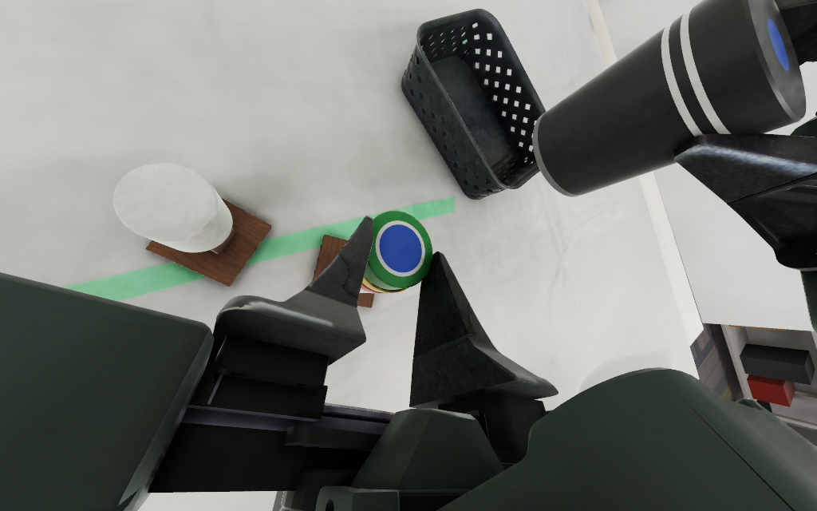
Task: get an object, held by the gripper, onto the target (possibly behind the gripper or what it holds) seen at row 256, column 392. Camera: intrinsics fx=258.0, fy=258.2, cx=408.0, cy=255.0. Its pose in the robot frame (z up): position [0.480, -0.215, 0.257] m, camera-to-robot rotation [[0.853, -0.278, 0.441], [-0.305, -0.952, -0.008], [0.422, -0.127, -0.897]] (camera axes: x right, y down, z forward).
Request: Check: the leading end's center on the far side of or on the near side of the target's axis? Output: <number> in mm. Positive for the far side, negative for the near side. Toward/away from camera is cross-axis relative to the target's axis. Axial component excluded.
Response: -2.2

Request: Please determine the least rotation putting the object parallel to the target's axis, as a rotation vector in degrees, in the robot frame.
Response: [1, -7, 0]

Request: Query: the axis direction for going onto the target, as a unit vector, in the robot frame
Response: [0.00, 0.00, -1.00]

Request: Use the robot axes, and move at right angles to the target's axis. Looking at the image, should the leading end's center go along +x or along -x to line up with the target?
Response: +x

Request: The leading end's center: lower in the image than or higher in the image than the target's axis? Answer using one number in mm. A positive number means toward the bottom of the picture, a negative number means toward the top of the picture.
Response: -2.5

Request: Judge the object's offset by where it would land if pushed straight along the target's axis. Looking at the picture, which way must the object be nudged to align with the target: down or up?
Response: Down

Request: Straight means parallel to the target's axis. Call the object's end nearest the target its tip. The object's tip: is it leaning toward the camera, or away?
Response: toward

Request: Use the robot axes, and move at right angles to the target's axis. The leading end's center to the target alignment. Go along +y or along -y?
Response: -y

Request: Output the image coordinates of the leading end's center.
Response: x=389, y=252

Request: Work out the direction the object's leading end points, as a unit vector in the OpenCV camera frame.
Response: [-0.52, 0.18, 0.84]

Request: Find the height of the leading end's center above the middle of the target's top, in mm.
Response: 2.9

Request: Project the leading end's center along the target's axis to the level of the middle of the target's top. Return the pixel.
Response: x=388, y=253
